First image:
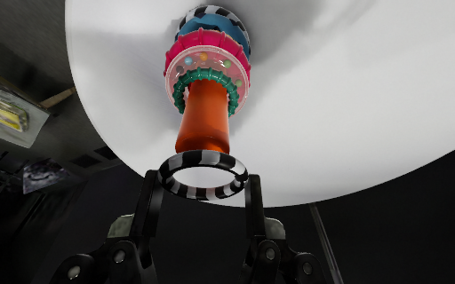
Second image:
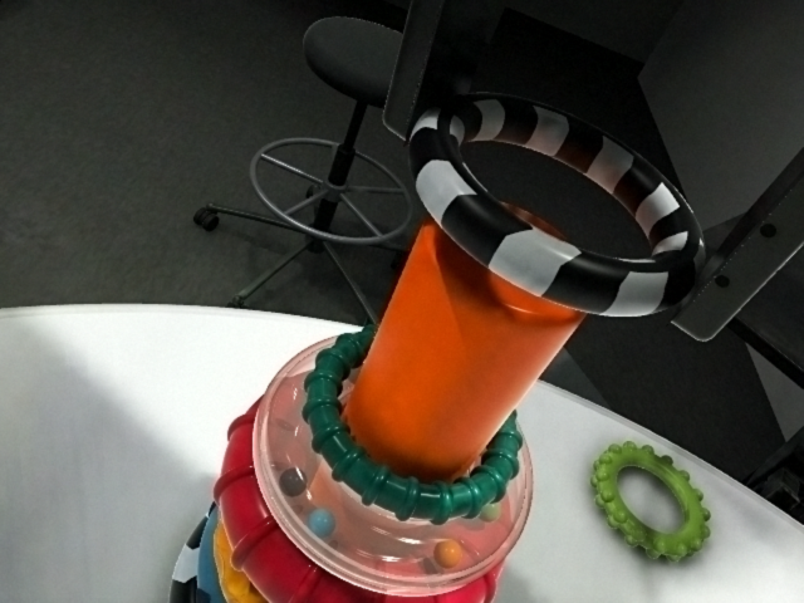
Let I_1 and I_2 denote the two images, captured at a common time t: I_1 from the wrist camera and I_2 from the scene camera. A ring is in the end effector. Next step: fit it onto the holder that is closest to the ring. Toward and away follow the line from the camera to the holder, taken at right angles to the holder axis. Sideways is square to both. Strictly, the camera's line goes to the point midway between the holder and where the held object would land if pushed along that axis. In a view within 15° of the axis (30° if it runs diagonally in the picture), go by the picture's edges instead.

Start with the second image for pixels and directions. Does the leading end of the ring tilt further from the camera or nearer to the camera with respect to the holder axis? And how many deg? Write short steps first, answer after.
If it were straight, the ring would be seen about 62° from end-on
It's seen about 62° from end-on
Its tail end leans 62 - 62 = 0°
Answer: 0°
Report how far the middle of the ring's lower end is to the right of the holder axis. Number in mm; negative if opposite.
2.0
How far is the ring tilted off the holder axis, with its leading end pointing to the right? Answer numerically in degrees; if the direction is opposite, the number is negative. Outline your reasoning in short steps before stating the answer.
Leading end at (546, 215)
10 mm back along its center line: (571, 173)
If it were straight, that would be at (570, 173)
The difference has a component of 0.2 px to the right
At about 5.38 px/mm, that's 0.2 / 5.38 = 0.0 mm
Its tail end leans asin(0.0 / 10) = 0° that way
Answer: 0
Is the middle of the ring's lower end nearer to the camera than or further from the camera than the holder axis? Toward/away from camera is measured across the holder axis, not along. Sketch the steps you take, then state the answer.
The second image: leading end at (546, 215), holder at (515, 248)
The first image: leading end at (205, 172), holder at (202, 153)
Let g be the gap along the axis, d the offset away from the second image's camera, and s the offset to the right in the second image
s ≈ 2.0 mm
In the second image it looks 8.6 mm out along the axis: 0.86 g + 0.52 d = 8.6
In the first image it looks 13.1 mm out along the axis: 0.81 g - 0.57 d - 0.15 s = 13.1
Solving: g = 13.0 mm, d = -5.0 mm
Answer: nearer
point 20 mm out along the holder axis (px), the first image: (200, 178)
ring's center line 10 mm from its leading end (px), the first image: (204, 185)
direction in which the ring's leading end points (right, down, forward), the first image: [-0.02, -0.76, 0.64]
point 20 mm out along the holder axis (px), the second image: (559, 172)
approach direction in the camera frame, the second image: [-0.33, 0.70, 0.64]
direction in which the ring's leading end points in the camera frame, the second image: [-0.33, 0.69, 0.64]
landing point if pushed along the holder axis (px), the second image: (517, 264)
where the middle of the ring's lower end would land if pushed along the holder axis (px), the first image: (206, 157)
